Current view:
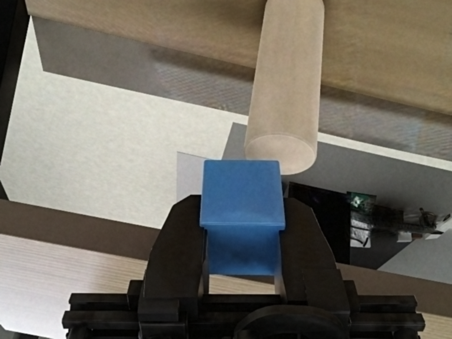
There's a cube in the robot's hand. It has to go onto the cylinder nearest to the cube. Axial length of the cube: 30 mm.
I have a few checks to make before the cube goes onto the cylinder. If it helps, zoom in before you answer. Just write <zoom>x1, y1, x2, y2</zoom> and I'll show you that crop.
<zoom>140, 50, 380, 290</zoom>
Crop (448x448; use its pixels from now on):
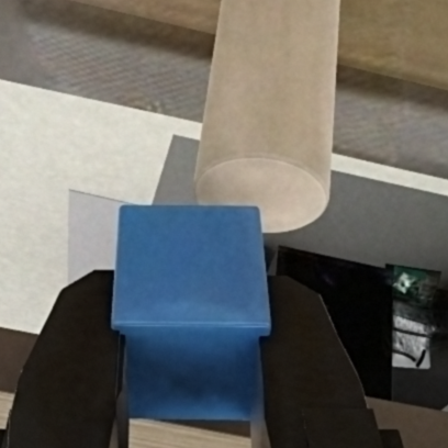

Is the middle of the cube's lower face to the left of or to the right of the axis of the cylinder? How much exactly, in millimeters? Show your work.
Leading end at [187, 255], cylinder at [260, 198]
Gap along the axis ≈ 20.1 mm
Pushed straight on, it lands at [199, 175]
Its miss has a component of 62.7 px to the left
Scale that way ≈ 4.64 px/mm
Offset = 62.7 / 4.64 = 13.5 mm
So: left, 13.5 mm

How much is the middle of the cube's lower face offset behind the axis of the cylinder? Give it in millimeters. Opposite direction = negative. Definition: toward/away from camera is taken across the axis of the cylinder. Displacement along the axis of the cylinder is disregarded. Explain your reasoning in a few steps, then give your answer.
Leading end at [187, 255], cylinder at [260, 198]
Gap along the axis ≈ 20.1 mm
Pushed straight on, it lands at [199, 175]
Its miss has a component of 15.6 px toward the viewer
Scale that way ≈ 2.67 px/mm
Offset = 15.6 / 2.67 = 5.8 mm
So: -5.8

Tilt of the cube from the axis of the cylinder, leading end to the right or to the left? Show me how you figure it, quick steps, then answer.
Leading end at [187, 255]
20 mm back along its center line: [188, 332]
If it were straight, that would be at [174, 345]
The difference has a component of 13.3 px to the right
At about 5.32 px/mm, that's 13.3 / 5.32 = 2.5 mm
Its tail end leans asin(2.5 / 20) = 7° that way, so its leading end points to the left
So: left

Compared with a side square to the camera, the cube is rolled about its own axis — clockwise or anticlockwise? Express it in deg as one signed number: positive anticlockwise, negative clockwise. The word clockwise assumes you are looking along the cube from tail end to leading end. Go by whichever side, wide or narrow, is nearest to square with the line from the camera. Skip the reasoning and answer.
-2

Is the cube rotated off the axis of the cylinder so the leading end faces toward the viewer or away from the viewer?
away

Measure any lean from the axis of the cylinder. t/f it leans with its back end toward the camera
true

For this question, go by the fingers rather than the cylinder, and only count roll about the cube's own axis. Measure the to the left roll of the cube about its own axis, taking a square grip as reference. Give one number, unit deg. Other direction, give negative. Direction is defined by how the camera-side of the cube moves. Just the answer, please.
0
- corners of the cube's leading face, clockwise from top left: [118, 202], [260, 204], [249, 302], [122, 301]
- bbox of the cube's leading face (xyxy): [118, 202, 260, 302]
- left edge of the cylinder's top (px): [192, 189]
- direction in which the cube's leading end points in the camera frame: [0.01, -0.69, 0.72]
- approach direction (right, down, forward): [0.14, -0.83, 0.53]
